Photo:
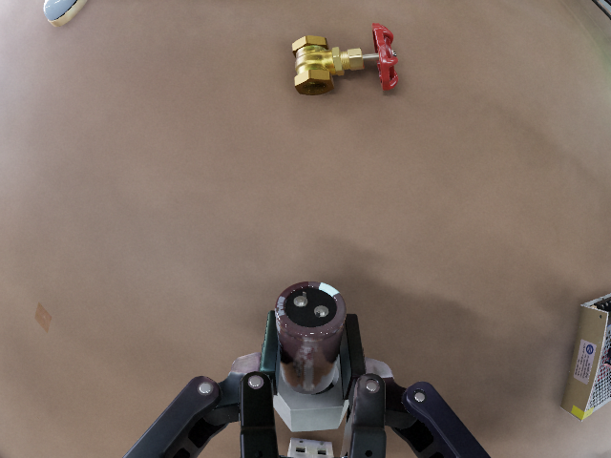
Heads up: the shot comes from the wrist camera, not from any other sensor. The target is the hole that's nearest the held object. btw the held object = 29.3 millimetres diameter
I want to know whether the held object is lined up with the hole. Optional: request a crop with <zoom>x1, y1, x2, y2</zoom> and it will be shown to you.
<zoom>200, 240, 410, 450</zoom>
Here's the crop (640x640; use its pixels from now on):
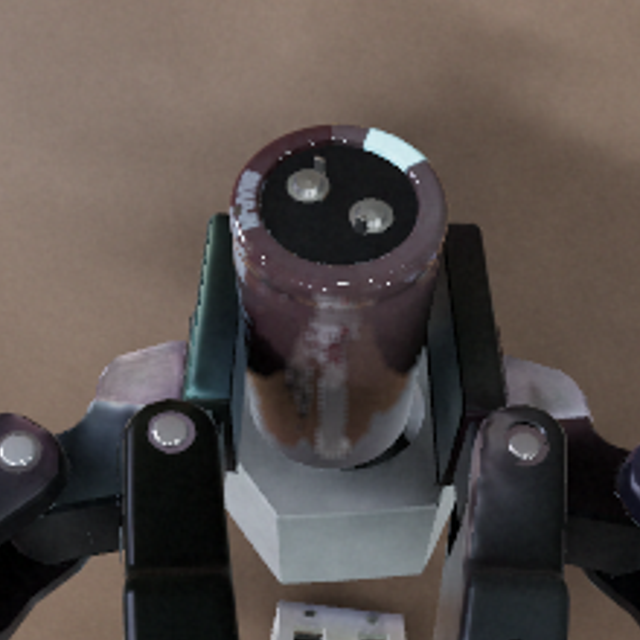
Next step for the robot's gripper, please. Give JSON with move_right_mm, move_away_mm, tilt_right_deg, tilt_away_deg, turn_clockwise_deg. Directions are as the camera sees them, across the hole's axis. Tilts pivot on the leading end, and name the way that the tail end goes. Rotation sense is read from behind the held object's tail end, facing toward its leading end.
{"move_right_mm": 2.9, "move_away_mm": 5.7, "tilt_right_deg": -1, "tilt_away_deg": 8, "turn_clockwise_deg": 0}
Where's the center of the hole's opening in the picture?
[345, 404]
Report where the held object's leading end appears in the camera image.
[330, 399]
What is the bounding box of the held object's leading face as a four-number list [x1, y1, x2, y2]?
[251, 333, 410, 471]
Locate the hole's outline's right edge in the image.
[424, 406]
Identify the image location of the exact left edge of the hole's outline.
[267, 400]
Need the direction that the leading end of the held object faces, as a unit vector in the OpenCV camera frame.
[-0.01, 0.81, 0.59]
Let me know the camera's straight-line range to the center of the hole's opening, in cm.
18.2 cm
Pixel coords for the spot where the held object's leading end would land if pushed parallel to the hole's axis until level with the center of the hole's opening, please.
[329, 427]
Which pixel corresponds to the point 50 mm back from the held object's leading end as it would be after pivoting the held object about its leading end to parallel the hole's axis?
[336, 206]
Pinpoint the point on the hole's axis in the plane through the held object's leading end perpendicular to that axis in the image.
[347, 376]
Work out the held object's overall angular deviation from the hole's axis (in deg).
8°
